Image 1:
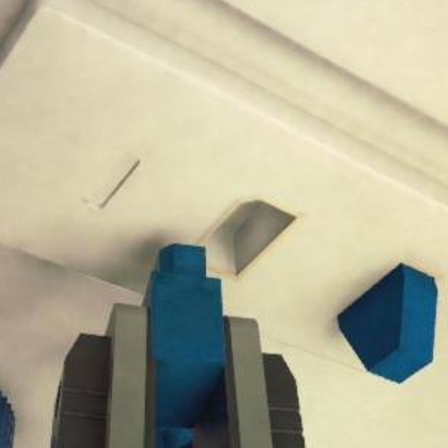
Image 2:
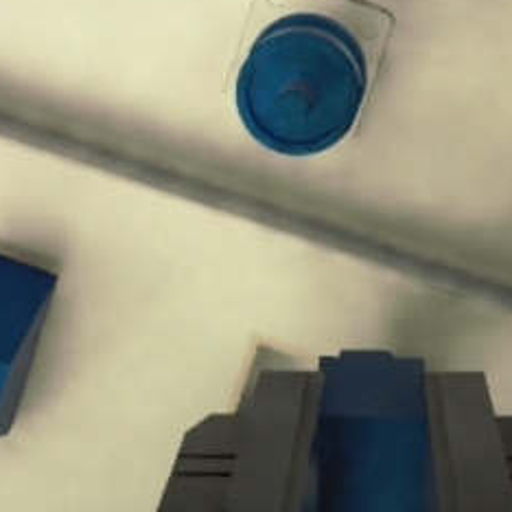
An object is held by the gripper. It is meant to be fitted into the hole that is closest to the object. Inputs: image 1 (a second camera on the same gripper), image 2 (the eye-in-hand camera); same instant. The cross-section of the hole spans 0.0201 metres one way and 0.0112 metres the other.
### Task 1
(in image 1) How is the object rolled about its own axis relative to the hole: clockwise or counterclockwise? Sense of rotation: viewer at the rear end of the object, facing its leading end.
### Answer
counterclockwise
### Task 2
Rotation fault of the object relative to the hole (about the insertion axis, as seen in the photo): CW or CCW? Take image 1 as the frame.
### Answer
CCW
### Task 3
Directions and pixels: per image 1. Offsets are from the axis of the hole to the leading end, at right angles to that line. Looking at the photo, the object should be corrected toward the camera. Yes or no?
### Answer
Yes
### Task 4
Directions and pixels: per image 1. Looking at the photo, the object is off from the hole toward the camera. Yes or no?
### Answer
No
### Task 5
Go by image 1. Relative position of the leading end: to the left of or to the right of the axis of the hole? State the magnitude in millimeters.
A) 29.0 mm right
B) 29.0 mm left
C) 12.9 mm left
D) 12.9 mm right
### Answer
C
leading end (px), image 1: x=174, y=273
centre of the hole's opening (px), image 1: x=241, y=238
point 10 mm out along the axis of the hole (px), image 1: x=245, y=280
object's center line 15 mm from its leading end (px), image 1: x=175, y=340
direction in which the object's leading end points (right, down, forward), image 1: [-0.05, -0.76, 0.65]
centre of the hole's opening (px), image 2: x=276, y=431
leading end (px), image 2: x=372, y=416
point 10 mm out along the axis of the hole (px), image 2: x=270, y=464
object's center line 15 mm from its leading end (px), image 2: x=372, y=469
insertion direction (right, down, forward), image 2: [0.02, -0.18, 0.98]
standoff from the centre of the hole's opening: 6.5 mm
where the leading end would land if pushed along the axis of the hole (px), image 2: x=372, y=395
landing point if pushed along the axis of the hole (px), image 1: x=173, y=246
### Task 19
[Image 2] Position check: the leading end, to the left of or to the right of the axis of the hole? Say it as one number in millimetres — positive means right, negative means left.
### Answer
11.5
